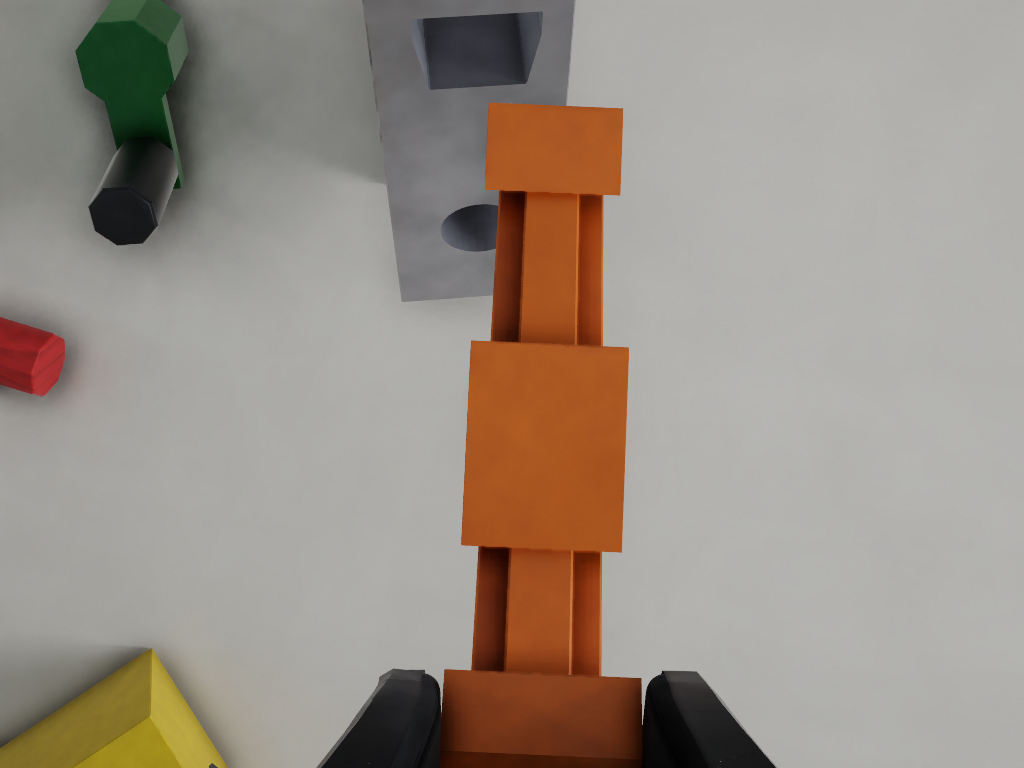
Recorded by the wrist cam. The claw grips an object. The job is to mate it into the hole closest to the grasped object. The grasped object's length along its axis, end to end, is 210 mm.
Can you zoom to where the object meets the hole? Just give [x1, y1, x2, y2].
[330, 0, 960, 630]
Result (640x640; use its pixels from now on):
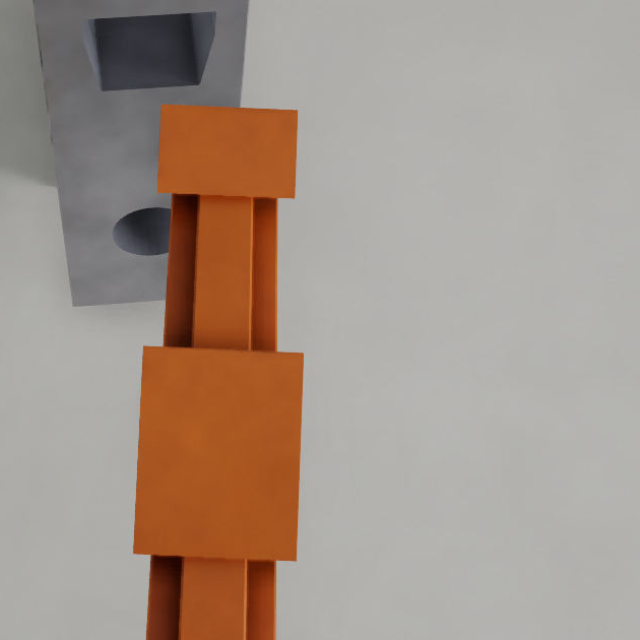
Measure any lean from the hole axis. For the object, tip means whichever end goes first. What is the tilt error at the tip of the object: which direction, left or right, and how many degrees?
Right, 8°
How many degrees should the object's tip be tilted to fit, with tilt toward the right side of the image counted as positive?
-8°
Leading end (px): (227, 140)
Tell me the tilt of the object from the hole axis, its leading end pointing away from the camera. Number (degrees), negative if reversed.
+1
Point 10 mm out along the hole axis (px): (154, 98)
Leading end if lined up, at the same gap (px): (163, 173)
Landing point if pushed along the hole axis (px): (209, 18)
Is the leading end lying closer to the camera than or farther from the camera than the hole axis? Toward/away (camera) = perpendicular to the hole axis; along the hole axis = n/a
Closer
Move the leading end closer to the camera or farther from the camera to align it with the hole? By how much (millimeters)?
6 mm farther
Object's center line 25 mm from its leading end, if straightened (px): (247, 277)
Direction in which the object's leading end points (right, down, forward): [0.04, -0.88, 0.47]
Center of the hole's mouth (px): (149, 53)
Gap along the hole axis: 25 mm
